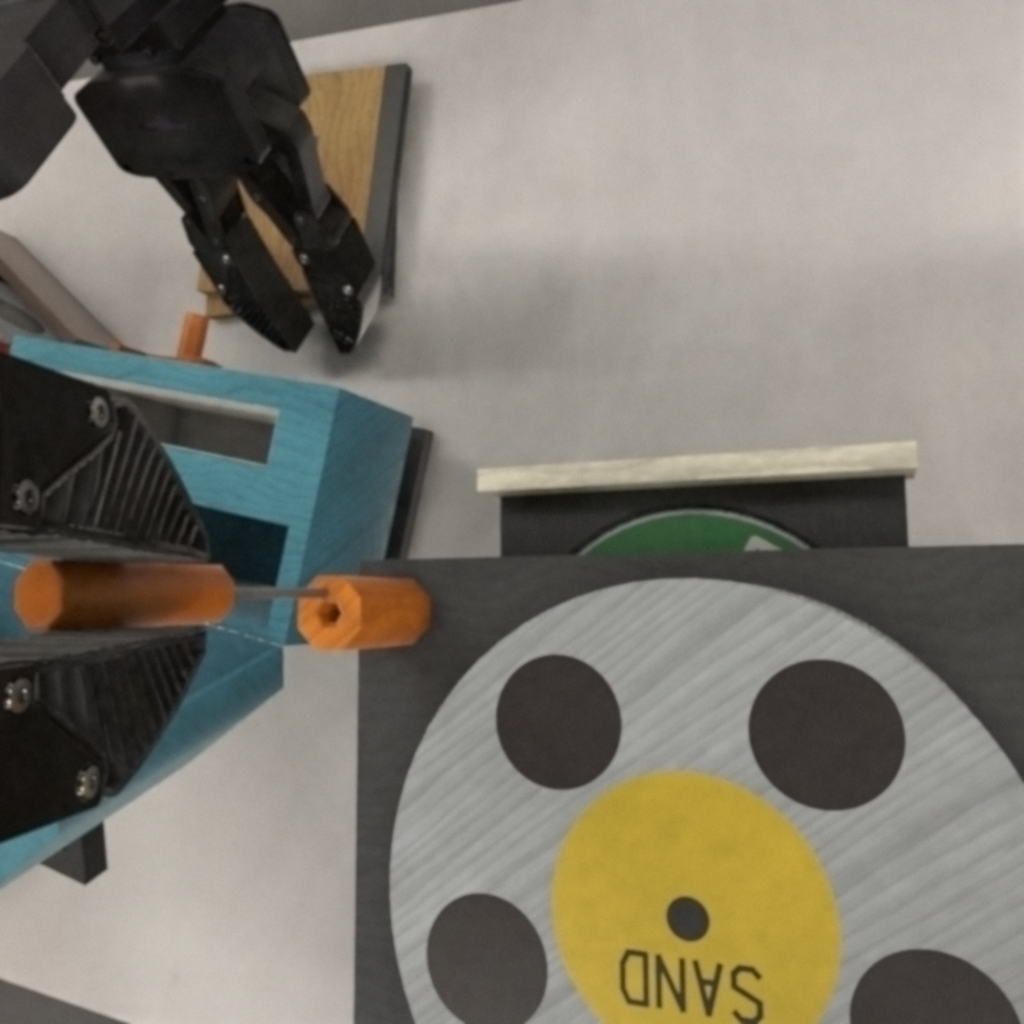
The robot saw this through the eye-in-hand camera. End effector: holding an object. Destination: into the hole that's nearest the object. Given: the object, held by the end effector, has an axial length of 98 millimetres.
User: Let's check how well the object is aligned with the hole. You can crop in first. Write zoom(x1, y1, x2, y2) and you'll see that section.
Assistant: zoom(250, 530, 370, 650)
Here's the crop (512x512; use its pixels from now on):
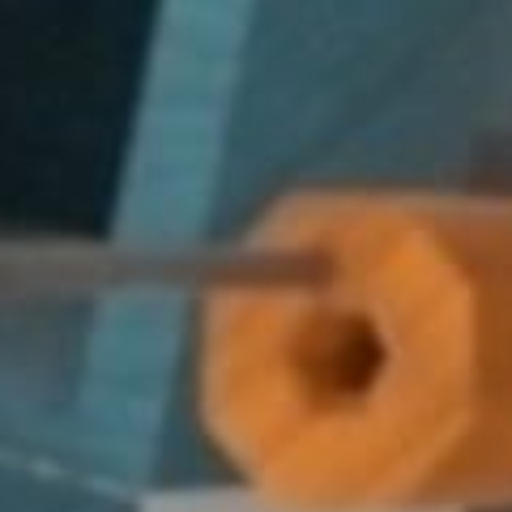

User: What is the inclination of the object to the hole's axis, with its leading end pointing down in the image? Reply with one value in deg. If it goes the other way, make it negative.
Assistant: -0.8

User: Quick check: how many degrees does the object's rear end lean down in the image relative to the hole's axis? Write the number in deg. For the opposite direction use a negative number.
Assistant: +0.8

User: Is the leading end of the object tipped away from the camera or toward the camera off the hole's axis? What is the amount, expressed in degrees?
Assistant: toward, 1.4°

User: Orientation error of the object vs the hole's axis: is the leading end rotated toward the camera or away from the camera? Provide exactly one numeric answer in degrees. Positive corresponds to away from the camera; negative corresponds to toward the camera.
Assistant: -1.4
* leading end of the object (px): (329, 268)
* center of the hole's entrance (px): (336, 354)
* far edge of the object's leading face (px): (307, 268)
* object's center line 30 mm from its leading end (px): (48, 270)
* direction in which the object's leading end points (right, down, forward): [0.40, 0.08, 0.92]
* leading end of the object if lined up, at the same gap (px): (326, 355)
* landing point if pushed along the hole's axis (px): (339, 268)
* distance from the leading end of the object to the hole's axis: 0.0060 m
